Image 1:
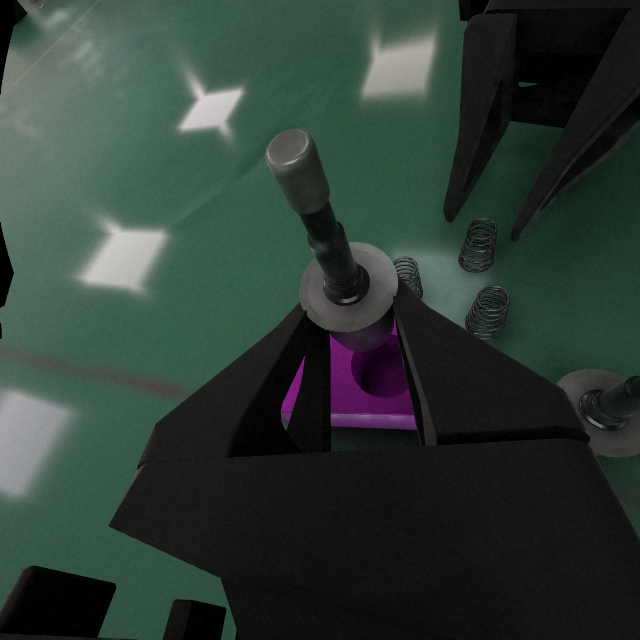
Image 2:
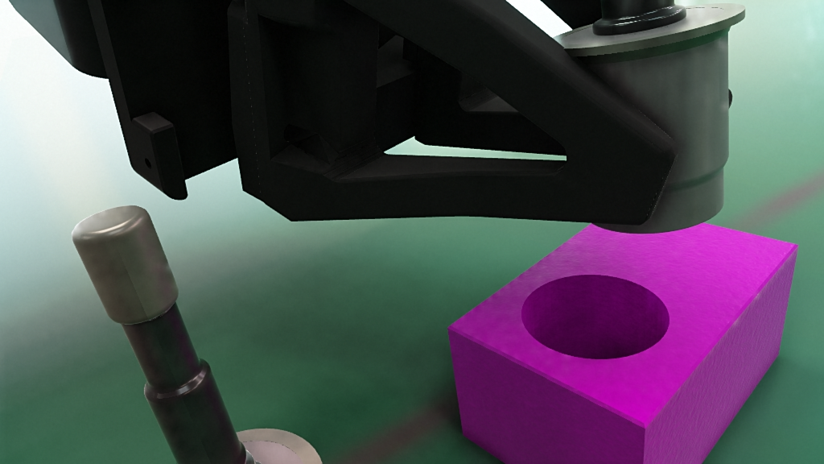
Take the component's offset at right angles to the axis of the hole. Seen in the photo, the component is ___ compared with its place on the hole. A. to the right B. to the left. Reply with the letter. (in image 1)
B
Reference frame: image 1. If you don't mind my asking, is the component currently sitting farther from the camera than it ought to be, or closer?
farther
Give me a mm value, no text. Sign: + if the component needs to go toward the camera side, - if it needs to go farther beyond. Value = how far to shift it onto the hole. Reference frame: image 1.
10
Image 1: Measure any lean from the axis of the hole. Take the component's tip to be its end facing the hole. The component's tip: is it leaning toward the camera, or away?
away
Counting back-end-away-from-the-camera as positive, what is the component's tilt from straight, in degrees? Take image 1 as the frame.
-6 degrees
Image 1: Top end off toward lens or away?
toward
